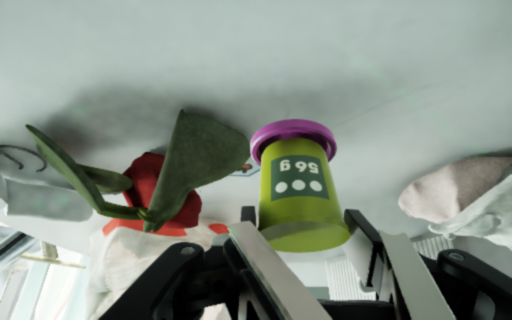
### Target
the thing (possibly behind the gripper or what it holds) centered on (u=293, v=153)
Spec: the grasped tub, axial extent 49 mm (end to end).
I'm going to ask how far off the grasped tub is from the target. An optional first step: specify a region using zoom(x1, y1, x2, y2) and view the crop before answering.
zoom(180, 60, 380, 260)
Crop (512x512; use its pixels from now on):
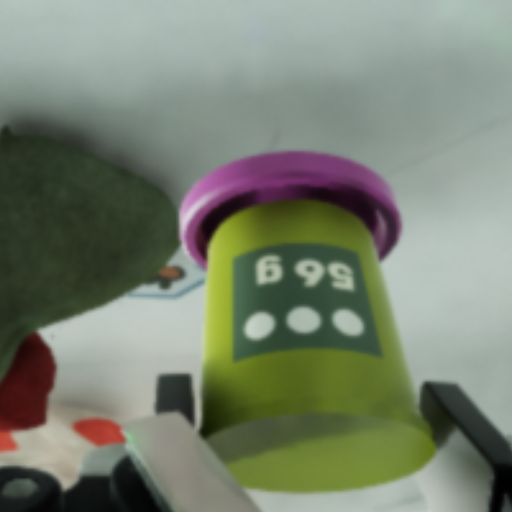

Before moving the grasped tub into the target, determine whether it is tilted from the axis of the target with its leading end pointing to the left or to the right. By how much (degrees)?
1° left

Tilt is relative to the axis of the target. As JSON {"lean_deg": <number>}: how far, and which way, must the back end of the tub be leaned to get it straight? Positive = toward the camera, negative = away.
{"lean_deg": -2}
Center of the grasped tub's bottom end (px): (289, 246)
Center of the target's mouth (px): (289, 240)
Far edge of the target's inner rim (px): (291, 285)
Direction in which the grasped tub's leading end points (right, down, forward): [0.01, -0.84, 0.54]
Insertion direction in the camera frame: [0.03, -0.86, 0.51]
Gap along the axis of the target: 1 mm
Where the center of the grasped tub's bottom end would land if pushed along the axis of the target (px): (289, 241)
